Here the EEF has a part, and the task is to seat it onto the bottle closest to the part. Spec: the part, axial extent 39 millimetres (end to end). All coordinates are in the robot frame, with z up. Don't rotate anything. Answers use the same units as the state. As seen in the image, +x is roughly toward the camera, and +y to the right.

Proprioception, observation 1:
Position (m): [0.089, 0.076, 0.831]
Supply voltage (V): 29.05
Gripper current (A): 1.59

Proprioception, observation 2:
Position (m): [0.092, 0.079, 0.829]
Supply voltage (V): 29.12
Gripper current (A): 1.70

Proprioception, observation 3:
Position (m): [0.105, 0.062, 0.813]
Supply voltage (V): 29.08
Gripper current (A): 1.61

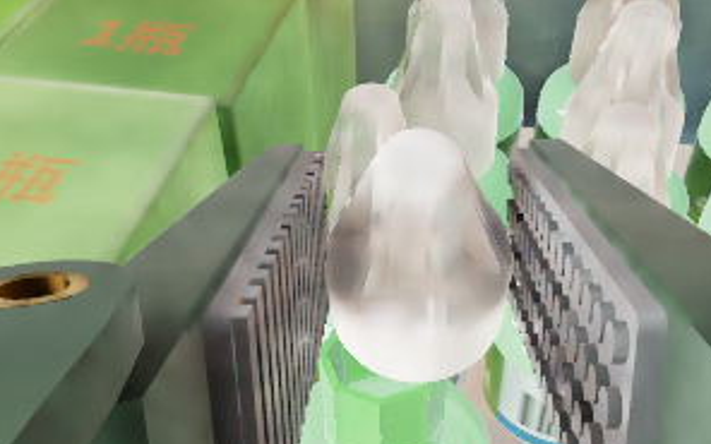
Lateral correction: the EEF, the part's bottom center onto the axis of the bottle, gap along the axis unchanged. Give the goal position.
[0.106, 0.057, 0.813]
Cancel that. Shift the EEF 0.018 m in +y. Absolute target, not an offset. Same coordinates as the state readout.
[0.105, 0.080, 0.813]
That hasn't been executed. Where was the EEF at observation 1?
[0.089, 0.076, 0.831]
